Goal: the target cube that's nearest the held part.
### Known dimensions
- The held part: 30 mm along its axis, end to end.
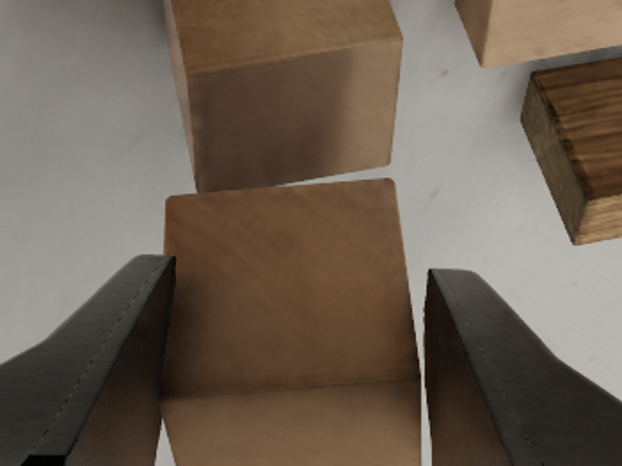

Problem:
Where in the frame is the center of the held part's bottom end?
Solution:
(288,254)

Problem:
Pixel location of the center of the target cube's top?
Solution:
(296,124)

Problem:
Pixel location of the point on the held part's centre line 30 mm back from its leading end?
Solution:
(298,456)

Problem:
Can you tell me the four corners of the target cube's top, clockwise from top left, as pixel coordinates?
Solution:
(184,73), (406,38), (392,168), (197,203)

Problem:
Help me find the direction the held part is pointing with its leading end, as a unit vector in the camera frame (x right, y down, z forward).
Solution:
[-0.05, -0.67, 0.74]

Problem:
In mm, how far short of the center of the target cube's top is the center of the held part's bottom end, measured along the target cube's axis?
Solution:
16.7 mm

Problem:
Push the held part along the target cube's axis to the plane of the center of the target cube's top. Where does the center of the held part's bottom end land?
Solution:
(264,157)

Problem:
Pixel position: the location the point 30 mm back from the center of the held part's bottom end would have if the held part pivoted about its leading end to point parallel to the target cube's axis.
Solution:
(339,463)

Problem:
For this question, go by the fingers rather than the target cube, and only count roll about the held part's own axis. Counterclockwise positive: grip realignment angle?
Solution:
-5°

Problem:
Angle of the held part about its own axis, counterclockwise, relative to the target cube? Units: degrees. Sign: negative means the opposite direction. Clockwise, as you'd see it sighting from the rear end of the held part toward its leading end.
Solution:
4

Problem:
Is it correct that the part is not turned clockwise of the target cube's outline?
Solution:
Yes

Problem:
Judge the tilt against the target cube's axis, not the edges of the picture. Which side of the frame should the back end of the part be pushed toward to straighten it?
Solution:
Right

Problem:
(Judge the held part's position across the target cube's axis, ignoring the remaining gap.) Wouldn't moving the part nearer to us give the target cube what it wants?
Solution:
Yes

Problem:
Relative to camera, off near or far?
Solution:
Far

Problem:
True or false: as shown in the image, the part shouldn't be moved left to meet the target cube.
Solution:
True

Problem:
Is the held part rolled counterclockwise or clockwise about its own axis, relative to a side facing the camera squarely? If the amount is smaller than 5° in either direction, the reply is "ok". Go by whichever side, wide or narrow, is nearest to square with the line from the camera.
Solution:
ok

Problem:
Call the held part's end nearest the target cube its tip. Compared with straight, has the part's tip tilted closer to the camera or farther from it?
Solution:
Farther from the camera.

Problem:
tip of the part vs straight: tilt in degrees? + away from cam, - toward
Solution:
+7°

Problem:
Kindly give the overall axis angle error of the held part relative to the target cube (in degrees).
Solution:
11°
